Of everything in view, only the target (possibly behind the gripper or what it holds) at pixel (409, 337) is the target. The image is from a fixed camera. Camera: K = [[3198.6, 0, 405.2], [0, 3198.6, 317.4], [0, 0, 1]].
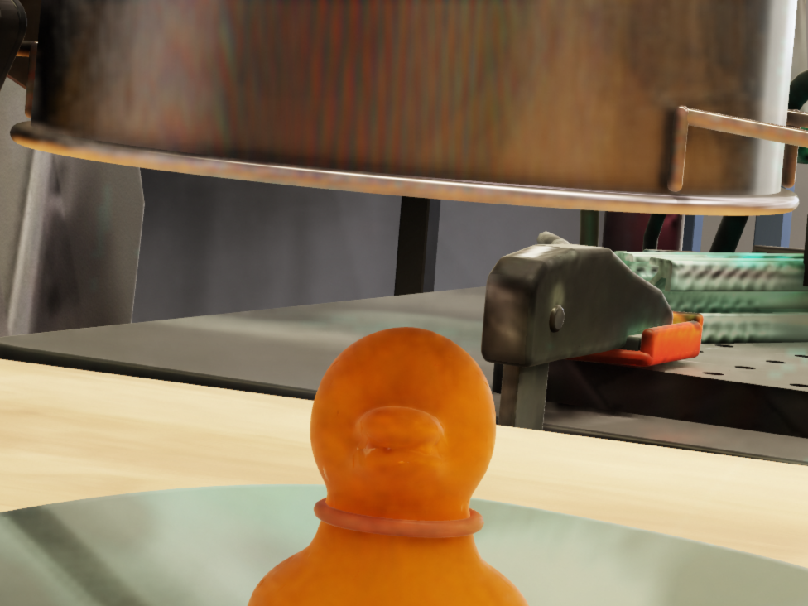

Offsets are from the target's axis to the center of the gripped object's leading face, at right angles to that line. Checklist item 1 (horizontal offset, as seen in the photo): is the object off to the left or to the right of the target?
Left

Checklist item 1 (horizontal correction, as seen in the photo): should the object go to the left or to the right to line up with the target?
Right

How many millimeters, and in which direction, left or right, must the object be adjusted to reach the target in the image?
2.3 mm, right

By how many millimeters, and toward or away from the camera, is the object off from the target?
6.6 mm toward the camera.

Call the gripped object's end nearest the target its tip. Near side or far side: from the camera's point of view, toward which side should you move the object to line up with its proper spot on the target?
Far side

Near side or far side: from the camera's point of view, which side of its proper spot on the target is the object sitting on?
Near side
